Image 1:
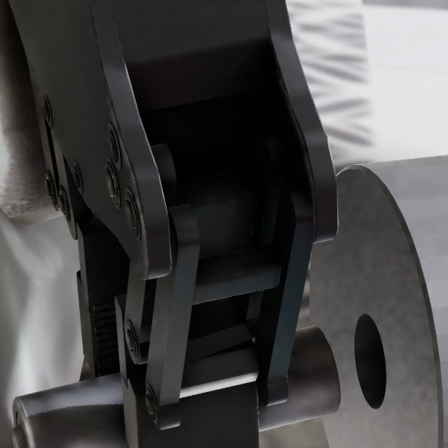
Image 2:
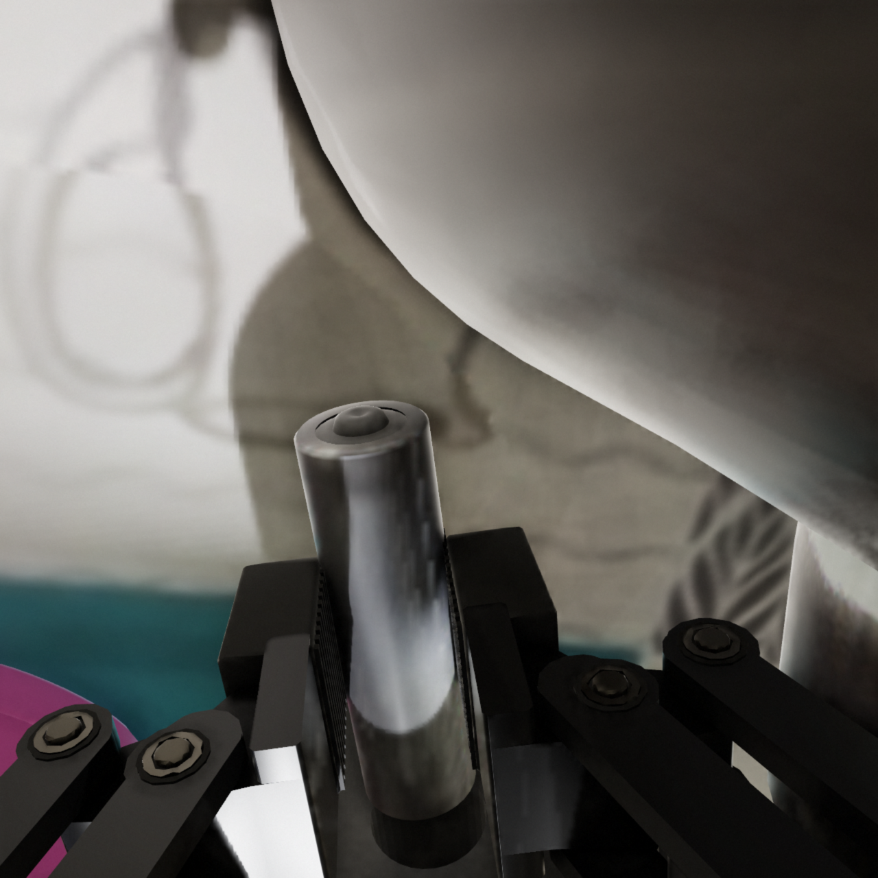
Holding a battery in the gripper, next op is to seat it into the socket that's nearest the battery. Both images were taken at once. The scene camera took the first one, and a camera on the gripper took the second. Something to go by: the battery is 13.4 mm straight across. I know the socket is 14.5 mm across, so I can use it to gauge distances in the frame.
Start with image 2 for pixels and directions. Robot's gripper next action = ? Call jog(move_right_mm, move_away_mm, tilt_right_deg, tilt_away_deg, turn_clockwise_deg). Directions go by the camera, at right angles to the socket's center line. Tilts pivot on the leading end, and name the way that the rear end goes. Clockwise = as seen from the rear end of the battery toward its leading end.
jog(0.4, 0.0, 2, -7, 0)
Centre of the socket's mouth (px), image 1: (370, 361)
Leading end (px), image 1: (327, 368)
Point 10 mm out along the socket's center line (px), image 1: (306, 369)
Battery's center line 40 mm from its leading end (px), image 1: (68, 431)
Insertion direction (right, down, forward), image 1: [0.94, -0.10, 0.32]
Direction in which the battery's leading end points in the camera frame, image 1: [0.94, -0.21, 0.28]
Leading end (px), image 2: (420, 778)
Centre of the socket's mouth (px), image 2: (428, 814)
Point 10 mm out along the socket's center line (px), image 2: (421, 760)
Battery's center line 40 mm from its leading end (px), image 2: (370, 484)
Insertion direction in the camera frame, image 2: [0.08, 0.86, 0.51]
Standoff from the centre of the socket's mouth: 6.9 mm
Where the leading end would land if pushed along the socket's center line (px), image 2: (425, 815)
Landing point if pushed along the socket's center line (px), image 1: (370, 362)
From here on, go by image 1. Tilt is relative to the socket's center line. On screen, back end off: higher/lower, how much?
Lower, 6°
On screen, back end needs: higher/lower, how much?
Higher, 6°
